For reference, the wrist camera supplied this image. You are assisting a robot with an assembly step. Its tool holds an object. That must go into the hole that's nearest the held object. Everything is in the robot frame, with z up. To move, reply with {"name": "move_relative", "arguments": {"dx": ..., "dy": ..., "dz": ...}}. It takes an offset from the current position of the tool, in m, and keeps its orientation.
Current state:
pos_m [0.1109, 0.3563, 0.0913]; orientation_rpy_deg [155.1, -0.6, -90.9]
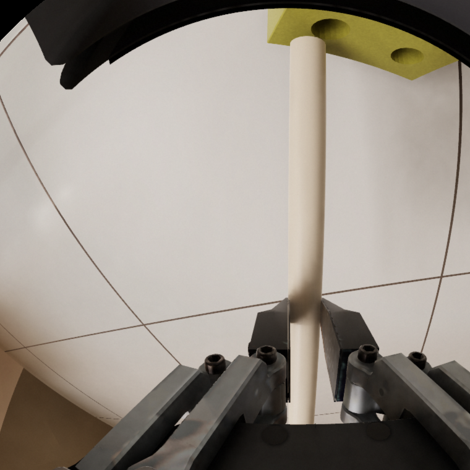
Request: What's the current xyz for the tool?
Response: [0.1109, 0.3563, 0.0913]
